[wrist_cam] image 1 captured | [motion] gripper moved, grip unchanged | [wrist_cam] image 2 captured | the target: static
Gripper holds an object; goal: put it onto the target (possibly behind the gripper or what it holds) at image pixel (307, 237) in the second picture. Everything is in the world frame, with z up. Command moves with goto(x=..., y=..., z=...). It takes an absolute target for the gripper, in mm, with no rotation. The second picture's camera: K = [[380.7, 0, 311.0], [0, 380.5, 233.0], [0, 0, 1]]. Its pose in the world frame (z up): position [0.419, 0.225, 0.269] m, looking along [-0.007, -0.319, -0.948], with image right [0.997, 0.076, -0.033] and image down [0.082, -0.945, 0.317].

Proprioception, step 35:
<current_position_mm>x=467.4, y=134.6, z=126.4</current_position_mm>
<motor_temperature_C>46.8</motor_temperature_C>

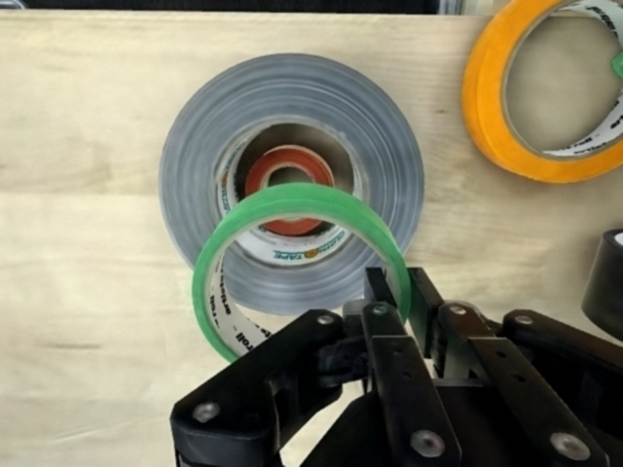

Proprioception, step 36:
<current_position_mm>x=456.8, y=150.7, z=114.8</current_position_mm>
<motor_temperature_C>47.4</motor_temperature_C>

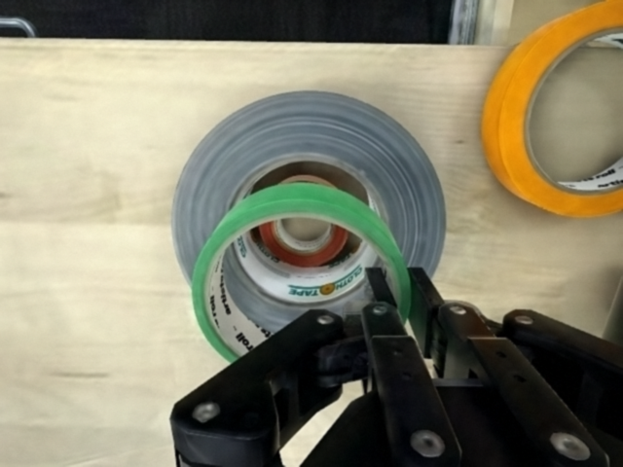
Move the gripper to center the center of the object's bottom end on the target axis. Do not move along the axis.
goto(x=457.3, y=163.1, z=114.8)

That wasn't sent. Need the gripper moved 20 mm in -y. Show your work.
Now at x=456.8, y=150.7, z=114.8
Move by x=0.0, y=-20.0, z=0.0
x: 456.8 + 0.0 = 456.8
y: 150.7 - 20.0 = 130.7
z: 114.8 + 0.0 = 114.8
=> goto(x=456.8, y=130.7, z=114.8)
